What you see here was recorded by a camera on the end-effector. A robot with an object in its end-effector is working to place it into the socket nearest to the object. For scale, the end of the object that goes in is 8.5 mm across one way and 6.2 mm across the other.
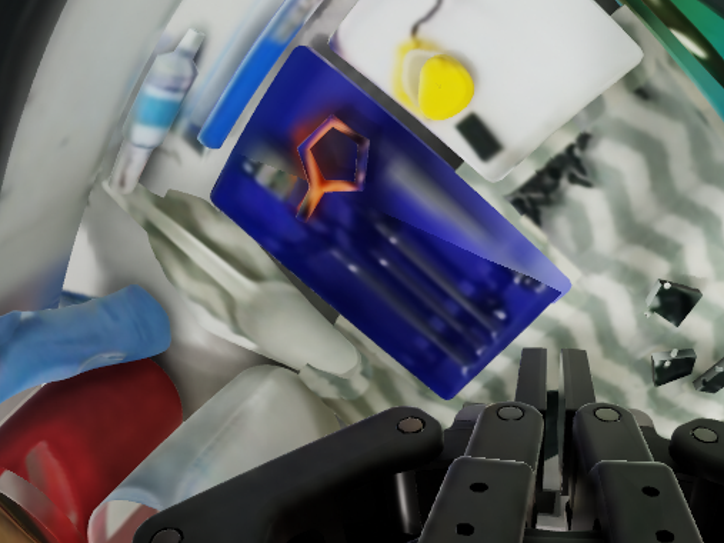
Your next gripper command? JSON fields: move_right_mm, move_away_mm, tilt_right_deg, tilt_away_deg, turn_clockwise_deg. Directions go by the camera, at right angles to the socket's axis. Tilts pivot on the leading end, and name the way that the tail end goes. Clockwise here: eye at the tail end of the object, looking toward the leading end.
{"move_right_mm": -0.3, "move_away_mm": 0.1, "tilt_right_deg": 0, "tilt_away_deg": -1, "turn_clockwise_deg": 26}

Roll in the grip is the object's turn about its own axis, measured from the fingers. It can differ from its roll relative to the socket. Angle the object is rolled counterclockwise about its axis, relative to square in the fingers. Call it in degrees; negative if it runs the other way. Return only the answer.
+24

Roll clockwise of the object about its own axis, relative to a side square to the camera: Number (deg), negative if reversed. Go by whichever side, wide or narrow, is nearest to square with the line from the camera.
-27
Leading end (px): (543, 455)
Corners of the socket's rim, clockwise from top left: (518, 488), (556, 492), (556, 514), (516, 510)
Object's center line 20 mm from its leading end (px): (550, 398)
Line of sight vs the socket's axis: 46 degrees
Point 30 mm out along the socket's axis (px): (546, 425)
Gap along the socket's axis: 19 mm
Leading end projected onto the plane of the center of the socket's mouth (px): (538, 501)
